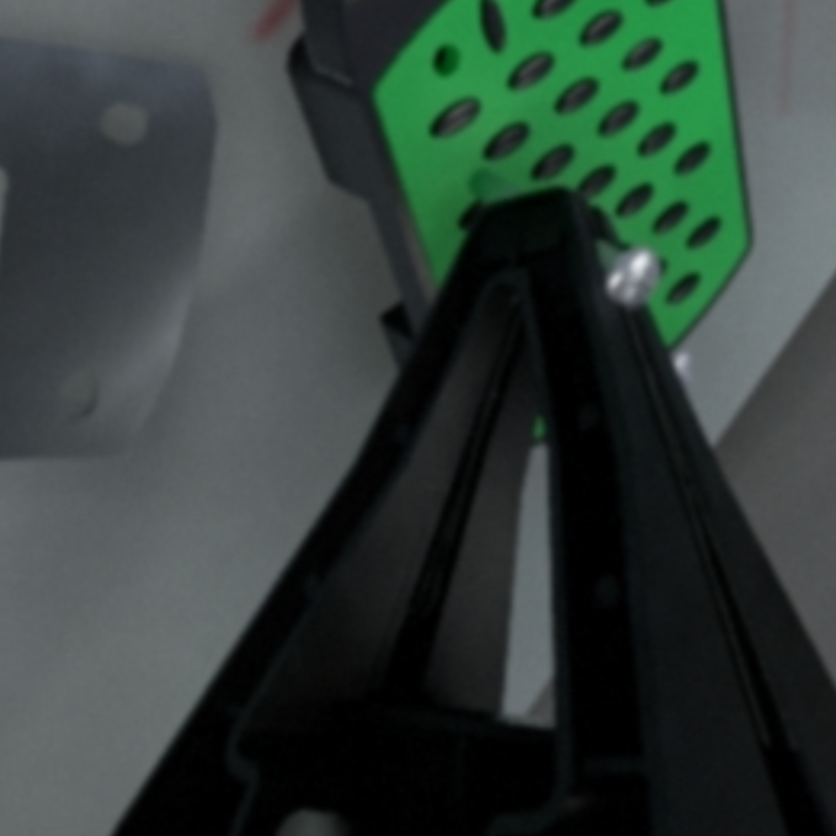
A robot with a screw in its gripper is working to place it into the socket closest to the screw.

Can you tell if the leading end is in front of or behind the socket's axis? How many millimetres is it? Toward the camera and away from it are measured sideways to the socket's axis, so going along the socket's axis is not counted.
9.2 mm behind
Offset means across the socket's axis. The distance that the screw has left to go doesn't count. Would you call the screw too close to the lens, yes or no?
No
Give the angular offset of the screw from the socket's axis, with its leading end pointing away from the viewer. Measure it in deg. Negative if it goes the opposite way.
1
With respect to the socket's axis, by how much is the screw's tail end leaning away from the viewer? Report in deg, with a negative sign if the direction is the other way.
-1
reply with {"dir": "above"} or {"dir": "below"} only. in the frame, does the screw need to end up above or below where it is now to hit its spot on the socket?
{"dir": "above"}
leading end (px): (480, 181)
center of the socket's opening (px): (446, 60)
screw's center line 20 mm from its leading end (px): (577, 244)
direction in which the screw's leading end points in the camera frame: [-0.55, -0.37, 0.74]
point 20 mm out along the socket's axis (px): (551, 96)
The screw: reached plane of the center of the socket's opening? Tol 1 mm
no
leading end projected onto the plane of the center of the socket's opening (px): (459, 171)
